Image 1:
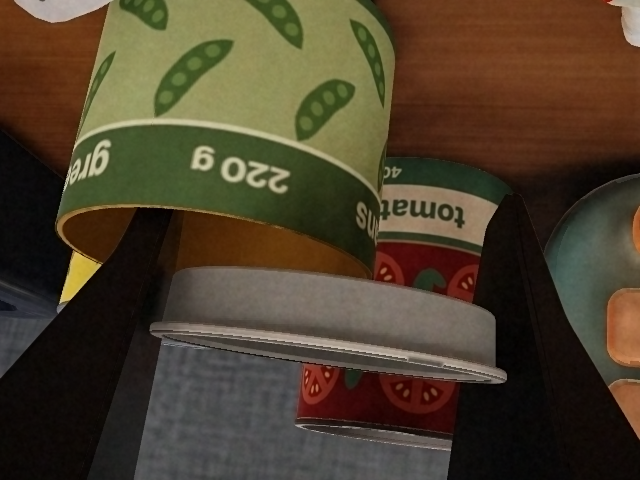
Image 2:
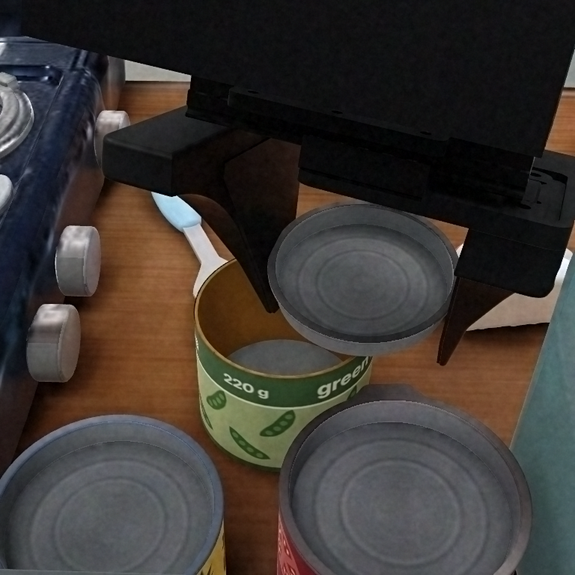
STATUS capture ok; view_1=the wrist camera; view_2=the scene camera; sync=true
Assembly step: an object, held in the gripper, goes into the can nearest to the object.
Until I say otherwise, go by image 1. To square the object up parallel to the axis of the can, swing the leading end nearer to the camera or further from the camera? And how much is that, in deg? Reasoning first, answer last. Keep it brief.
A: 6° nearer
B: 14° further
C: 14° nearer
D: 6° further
If it were straight, the object would be seen about 77° from end-on
It's seen about 83° from end-on
Its tail end leans 83 - 77 = 6° further from the camera, so its leading end points nearer to the camera
Answer: D
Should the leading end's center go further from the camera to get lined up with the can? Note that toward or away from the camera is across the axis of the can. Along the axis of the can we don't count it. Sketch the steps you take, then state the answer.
Image 1: leading end at [332, 300], can at [217, 262]
Image 2: leading end at [362, 287], can at [286, 308]
Let g be the gap along the axis, d the offset away from image 1's camera, and s the offset to the right in image 1
s ≈ 23.1 mm
In image 1 it looks 3.1 mm out along the axis: 0.97 g + 0.25 d - 0.02 s = 3.1
In image 2 it looks 7.6 mm out along the axis: 0.71 g - 0.67 d - 0.21 s = 7.6
Solving: g = 6.6 mm, d = -11.5 mm
Answer: Yes
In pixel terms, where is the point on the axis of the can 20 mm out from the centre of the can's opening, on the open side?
[198, 361]
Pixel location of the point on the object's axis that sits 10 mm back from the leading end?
[325, 354]
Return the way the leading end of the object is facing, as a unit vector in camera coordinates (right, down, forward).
[0.13, -0.97, 0.21]
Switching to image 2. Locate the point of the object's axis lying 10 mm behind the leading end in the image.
[363, 267]
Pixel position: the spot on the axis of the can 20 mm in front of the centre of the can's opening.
[287, 264]
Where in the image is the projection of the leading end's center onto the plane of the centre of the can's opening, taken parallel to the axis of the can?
[360, 301]
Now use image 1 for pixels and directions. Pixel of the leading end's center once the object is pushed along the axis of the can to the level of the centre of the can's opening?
[337, 265]
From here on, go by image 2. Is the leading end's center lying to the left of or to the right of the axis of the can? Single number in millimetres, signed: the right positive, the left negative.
25.2
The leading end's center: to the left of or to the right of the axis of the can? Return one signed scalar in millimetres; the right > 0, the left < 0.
25.2
